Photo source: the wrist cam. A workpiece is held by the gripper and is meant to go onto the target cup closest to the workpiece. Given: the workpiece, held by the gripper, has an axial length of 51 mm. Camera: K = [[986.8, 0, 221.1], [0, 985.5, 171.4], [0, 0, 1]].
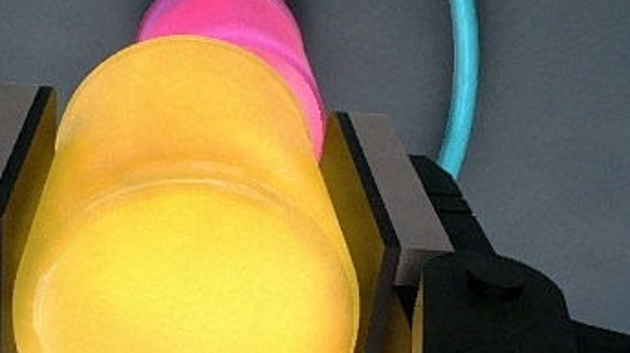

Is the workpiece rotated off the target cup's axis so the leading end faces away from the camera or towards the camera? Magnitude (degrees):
0°
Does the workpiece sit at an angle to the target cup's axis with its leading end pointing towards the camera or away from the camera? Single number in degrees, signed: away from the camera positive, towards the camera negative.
0
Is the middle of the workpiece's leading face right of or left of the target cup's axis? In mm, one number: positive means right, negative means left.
-7.0
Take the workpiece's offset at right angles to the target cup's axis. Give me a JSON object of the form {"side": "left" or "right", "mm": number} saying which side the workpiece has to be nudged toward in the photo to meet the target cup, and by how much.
{"side": "right", "mm": 7.0}
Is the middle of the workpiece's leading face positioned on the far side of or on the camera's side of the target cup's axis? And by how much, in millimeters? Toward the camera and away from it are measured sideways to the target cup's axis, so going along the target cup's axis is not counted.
far side, 3.0 mm
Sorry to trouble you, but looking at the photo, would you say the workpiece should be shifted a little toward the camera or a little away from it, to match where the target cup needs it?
toward
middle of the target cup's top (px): (231, 136)
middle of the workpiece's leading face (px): (184, 161)
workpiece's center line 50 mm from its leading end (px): (187, 324)
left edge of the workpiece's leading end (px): (56, 170)
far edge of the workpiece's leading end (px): (193, 276)
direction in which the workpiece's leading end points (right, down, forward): [-0.04, -0.33, 0.94]
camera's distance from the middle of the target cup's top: 14.4 cm
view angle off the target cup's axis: 17°
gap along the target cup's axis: 1.0 mm
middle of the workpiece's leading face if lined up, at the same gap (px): (231, 138)
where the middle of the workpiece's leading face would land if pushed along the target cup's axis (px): (184, 158)
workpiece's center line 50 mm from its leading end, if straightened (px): (184, 321)
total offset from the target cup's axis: 7.6 mm
